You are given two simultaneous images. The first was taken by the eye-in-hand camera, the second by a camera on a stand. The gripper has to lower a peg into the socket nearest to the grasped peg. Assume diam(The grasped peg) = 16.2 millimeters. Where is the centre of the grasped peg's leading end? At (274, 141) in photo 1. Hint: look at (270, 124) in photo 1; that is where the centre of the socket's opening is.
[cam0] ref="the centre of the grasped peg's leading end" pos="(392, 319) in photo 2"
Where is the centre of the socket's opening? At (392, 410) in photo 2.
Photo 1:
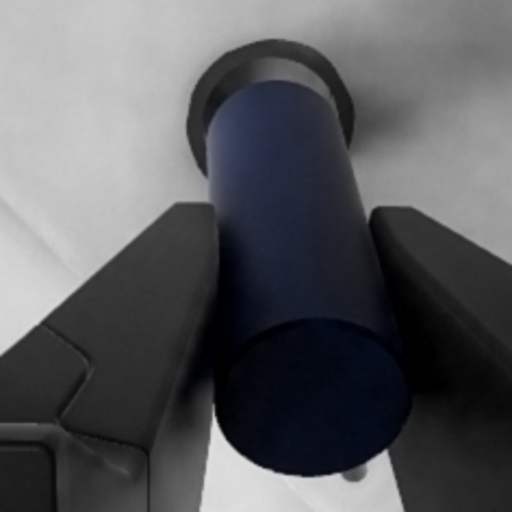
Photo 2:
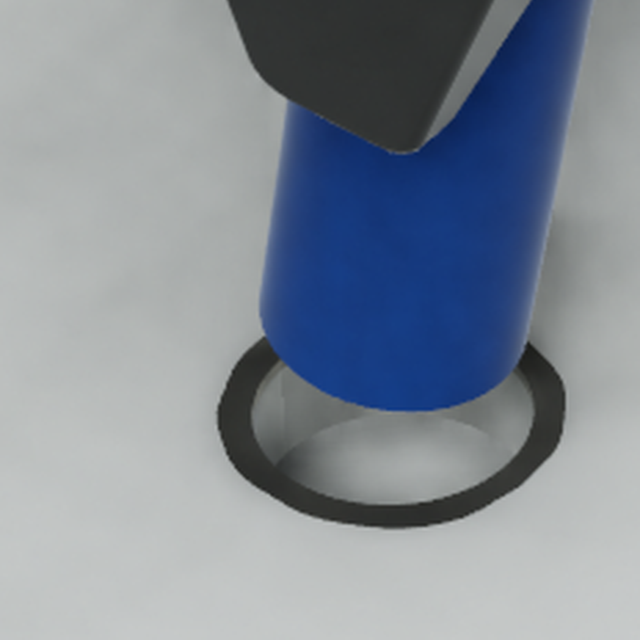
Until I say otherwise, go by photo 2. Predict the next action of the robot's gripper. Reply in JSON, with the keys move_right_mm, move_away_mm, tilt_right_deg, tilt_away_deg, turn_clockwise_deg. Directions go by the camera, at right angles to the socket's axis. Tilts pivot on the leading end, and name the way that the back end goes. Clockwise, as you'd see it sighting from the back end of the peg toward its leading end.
{"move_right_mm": -0.2, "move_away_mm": 0.0, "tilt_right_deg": -9, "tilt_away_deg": 6, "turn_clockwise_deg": 0}
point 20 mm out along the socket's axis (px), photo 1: (281, 170)
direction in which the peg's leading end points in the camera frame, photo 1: [-0.01, -0.45, 0.89]
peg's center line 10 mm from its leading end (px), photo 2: (413, 198)
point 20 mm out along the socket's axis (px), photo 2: (381, 148)
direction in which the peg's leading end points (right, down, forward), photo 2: [-0.12, 0.73, 0.67]
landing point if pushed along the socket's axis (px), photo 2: (396, 410)
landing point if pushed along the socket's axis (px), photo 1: (270, 126)

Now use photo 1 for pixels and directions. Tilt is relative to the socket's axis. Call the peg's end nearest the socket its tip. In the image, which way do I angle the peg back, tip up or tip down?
Tip down
